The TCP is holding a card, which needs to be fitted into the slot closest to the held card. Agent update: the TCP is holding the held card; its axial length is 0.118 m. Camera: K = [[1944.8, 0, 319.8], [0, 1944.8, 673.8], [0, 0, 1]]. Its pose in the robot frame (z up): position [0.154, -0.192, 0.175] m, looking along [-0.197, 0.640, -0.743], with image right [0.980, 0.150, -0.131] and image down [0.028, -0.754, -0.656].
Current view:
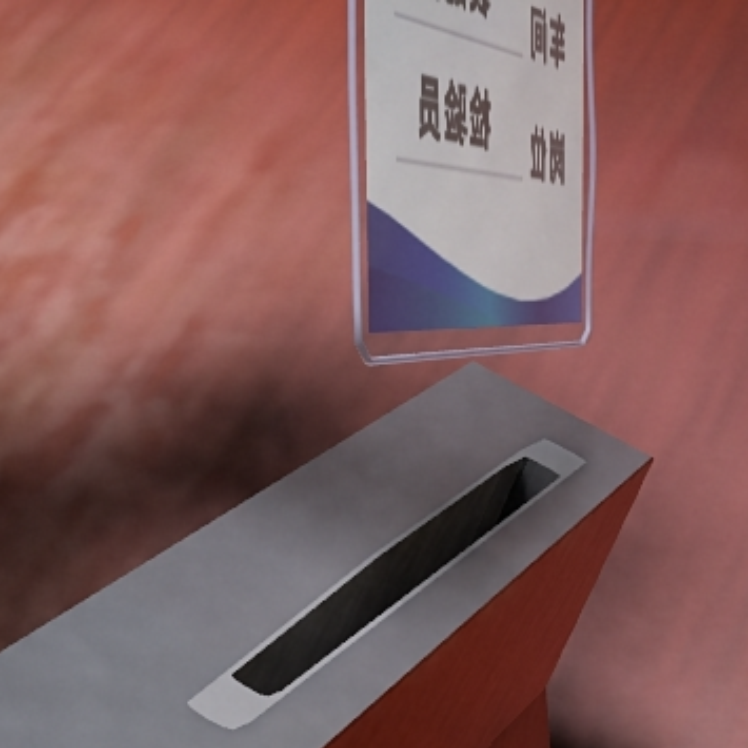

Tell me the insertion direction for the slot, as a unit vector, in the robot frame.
[-0.39, -0.29, -0.88]

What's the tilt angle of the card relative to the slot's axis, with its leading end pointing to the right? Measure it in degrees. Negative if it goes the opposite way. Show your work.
Leading end at [490, 355]
30 mm back along its center line: [489, 57]
If it were straight, that would be at [600, 84]
The difference has a component of 116.3 px to the left
At about 10.07 px/mm, that's 116.3 / 10.07 = 11.5 mm
Its back end leans asin(11.5 / 30) = 23° that way, so its leading end points to the right
Final answer: 23

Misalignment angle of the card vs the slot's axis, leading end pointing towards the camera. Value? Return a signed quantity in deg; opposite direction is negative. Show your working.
If it were straight, the card would be seen about 68° from end-on
It's seen about 89° from end-on
Its back end leans 89 - 68 = 21° further from the camera, so its leading end points nearer to the camera
Final answer: 21

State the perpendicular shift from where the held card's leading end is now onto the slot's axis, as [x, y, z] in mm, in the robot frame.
[0.6, 0.0, -0.3]

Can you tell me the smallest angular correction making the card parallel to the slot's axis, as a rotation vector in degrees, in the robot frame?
[19, 19, -15]

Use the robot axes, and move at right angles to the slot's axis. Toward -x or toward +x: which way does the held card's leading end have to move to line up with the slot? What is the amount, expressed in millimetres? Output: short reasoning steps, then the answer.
Move to the right ≈ 0.7 mm, along [0.92, -0.16, -0.35]
Move further from the camera ≈ 0.1 mm, along [0.04, 0.94, -0.33]
x: 0.7 × 0.92 + 0.1 × 0.04 = 0.6 mm
Final answer: +x, 0.6 mm
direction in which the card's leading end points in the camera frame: [0.02, 0.98, 0.18]
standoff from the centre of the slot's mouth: 26.0 mm
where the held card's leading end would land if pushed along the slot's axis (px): [407, 557]
